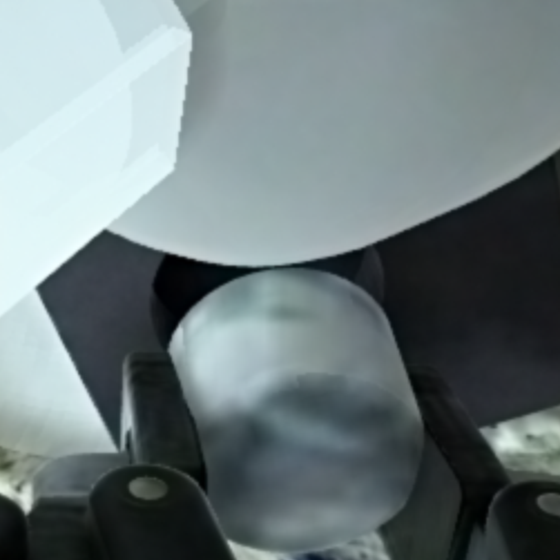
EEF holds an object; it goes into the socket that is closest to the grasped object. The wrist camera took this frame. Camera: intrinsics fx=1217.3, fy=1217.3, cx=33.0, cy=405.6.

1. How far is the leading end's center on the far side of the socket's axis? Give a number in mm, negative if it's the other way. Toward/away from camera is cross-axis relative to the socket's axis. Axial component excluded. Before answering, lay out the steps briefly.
Leading end at (278,362), socket at (266,300)
Gap along the axis ≈ 12.5 mm
Pushed straight in, it lands at (267,311)
Its miss has a component of 10.8 px away from the camera
Scale that way ≈ 5.72 px/mm
Offset = 10.8 / 5.72 = 1.9 mm
Final answer: 1.9
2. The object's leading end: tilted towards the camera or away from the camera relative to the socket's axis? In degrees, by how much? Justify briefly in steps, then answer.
If it were straight, the object would be seen about 37° from end-on
It's seen about 39° from end-on
Its back end leans 39 - 37 = 2° away from the camera, so its leading end points towards the camera
Final answer: towards, 2°
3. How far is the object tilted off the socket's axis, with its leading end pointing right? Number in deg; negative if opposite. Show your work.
Leading end at (278,362)
20 mm back along its center line: (299,461)
If it were straight, that would be at (300,458)
The difference has a component of 0.9 px left
At about 8.27 px/mm, that's 0.9 / 8.27 = 0.1 mm
Its back end leans asin(0.1 / 20) = 0° that way
Final answer: 0
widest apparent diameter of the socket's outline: 237 px
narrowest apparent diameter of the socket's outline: 191 px
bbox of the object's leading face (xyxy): [165, 268, 393, 446]
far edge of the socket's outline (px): (285,389)
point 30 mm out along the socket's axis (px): (296,434)
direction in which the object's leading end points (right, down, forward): [0.02, -0.64, 0.77]
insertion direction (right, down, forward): [0.03, -0.62, 0.78]
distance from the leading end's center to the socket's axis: 1.9 mm
